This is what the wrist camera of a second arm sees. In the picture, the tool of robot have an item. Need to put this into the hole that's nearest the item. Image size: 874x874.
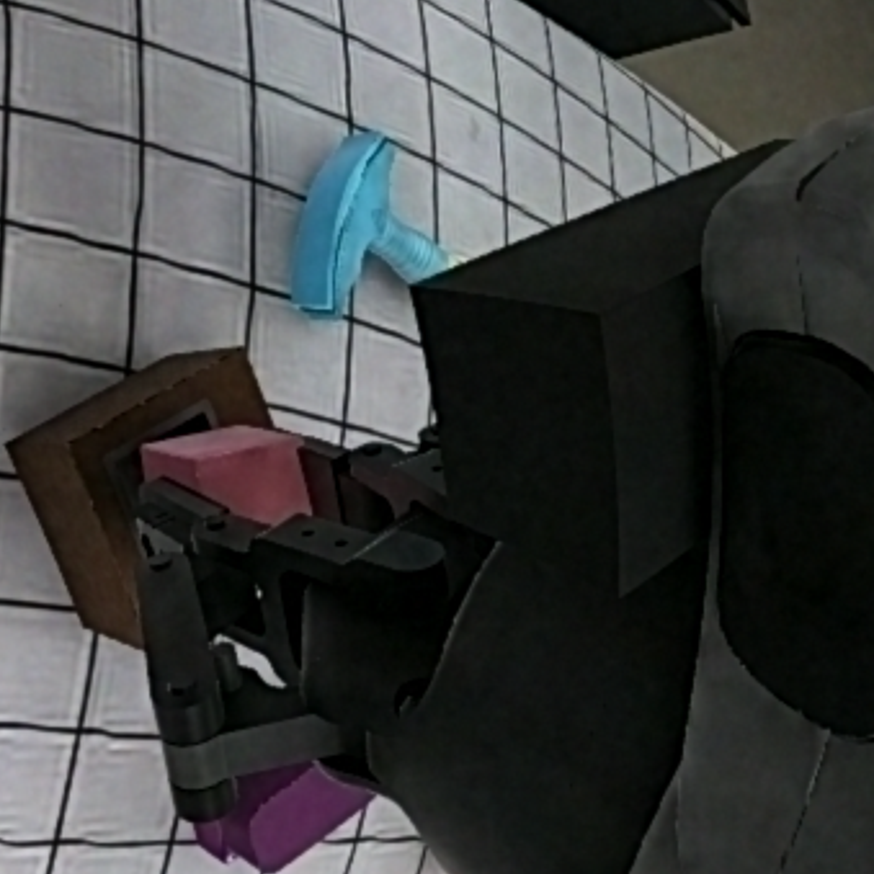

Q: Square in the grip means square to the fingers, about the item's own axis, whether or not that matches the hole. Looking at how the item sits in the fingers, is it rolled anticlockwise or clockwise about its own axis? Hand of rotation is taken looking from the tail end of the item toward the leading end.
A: Clockwise
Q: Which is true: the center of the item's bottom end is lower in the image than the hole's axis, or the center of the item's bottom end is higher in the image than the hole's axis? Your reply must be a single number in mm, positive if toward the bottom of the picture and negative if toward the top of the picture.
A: +0.1
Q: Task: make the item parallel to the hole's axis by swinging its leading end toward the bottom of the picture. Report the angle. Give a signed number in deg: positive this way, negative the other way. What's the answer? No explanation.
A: +5
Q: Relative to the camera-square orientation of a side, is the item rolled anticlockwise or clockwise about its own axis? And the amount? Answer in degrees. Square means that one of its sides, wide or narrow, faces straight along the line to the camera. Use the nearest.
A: 26 degrees anticlockwise
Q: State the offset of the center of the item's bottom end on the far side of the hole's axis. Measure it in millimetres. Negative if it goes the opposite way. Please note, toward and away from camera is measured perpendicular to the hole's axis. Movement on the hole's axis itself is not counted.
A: +2.3
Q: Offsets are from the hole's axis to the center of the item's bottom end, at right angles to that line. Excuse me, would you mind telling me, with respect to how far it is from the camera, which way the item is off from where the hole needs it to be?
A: Too far from the camera
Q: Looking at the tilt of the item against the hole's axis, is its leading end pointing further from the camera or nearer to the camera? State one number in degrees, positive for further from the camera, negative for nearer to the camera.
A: +6
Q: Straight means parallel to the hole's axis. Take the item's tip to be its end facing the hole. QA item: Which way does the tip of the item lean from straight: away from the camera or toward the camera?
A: The tip leans 6° away from the camera.
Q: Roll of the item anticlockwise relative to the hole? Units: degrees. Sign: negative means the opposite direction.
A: -14
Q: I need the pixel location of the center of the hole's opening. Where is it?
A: (182, 490)
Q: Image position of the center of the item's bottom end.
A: (198, 492)
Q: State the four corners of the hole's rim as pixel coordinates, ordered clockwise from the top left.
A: (114, 462), (204, 410), (244, 517), (157, 571)
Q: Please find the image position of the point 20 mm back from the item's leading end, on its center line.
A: (234, 503)
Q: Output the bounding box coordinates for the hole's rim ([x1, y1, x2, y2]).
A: [114, 410, 244, 571]
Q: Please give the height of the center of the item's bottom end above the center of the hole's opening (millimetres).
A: 5.0
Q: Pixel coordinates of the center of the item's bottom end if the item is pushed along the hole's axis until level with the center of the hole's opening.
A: (188, 491)
